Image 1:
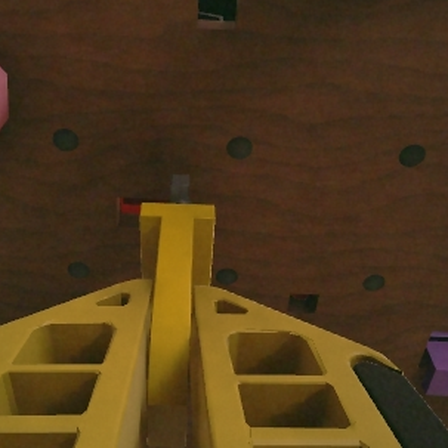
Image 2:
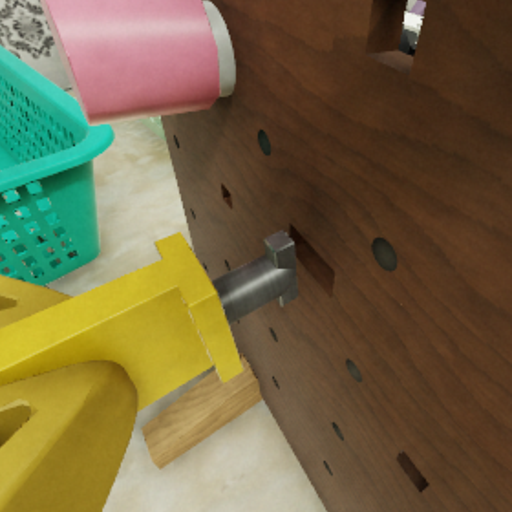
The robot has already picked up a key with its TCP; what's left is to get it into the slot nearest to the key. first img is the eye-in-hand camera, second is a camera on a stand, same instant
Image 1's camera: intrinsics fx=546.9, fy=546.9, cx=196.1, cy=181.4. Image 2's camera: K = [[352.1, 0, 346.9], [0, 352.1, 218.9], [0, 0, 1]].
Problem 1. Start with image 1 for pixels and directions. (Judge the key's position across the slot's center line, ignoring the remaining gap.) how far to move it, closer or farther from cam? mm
farther, 11 mm
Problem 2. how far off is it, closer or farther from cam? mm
closer, 11 mm
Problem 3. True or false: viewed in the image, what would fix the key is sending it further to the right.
False
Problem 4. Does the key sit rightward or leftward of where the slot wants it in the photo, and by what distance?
Rightward, 6 mm
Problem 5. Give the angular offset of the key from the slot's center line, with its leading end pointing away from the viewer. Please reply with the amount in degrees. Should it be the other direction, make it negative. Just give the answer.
-4
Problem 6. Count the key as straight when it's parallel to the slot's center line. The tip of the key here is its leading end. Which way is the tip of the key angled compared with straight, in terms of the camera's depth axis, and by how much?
Toward the camera, 4°
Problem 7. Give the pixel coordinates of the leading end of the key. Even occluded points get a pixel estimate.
(180, 202)
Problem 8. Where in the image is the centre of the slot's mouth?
(152, 213)
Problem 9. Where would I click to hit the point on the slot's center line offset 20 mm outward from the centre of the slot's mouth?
(145, 268)
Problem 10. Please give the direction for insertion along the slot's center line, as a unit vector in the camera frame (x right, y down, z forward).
[0.01, -0.55, 0.84]
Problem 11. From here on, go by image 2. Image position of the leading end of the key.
(291, 265)
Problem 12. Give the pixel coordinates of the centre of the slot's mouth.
(310, 259)
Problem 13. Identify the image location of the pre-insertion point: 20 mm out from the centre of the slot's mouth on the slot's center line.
(226, 299)
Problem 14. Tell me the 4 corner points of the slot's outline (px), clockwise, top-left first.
(290, 222), (335, 272), (332, 298), (289, 248)
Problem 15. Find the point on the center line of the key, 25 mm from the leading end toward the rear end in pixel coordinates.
(149, 339)
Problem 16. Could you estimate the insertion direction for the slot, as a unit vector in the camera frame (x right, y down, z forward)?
[0.78, -0.34, 0.52]
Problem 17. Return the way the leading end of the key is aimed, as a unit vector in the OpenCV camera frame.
[0.79, -0.39, 0.48]
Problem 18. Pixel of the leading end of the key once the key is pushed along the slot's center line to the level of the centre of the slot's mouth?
(331, 246)
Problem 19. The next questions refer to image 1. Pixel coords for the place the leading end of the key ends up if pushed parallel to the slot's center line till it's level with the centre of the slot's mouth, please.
(181, 179)
